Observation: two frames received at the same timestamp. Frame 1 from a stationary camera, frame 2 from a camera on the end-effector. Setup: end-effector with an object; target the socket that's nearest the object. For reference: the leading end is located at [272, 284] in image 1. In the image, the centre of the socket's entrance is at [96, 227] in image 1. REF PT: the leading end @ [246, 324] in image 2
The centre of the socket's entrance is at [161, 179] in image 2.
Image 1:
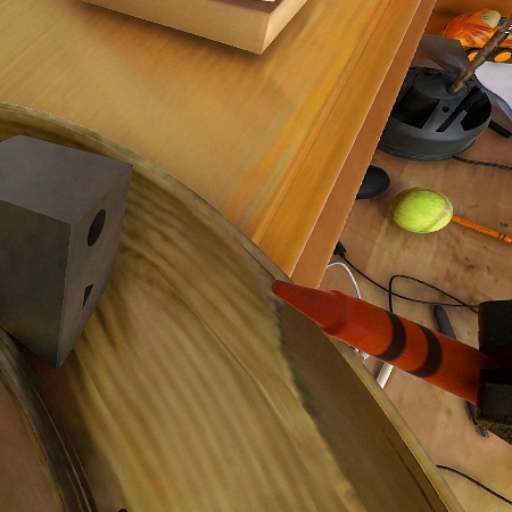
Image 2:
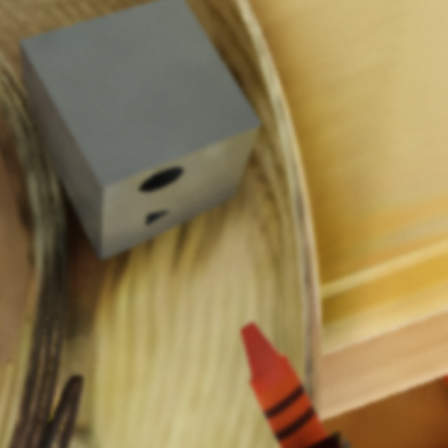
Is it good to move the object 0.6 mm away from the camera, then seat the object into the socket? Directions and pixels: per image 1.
Not yet. Swing the object's back end 6° up in the image, pivoting on its leading end. Then make that move, and push it straight in.
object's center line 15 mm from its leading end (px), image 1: [366, 327]
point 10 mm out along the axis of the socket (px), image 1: [141, 242]
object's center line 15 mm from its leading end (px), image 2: [280, 393]
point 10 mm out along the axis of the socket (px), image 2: [185, 220]
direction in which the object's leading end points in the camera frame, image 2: [-0.46, -0.88, 0.11]
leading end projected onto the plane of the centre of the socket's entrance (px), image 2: [160, 178]
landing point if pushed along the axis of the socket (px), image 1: [96, 225]

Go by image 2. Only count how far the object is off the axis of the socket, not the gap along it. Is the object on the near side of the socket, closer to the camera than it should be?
Yes

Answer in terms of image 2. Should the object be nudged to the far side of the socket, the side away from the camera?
Yes

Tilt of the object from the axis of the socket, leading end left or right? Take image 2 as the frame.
right
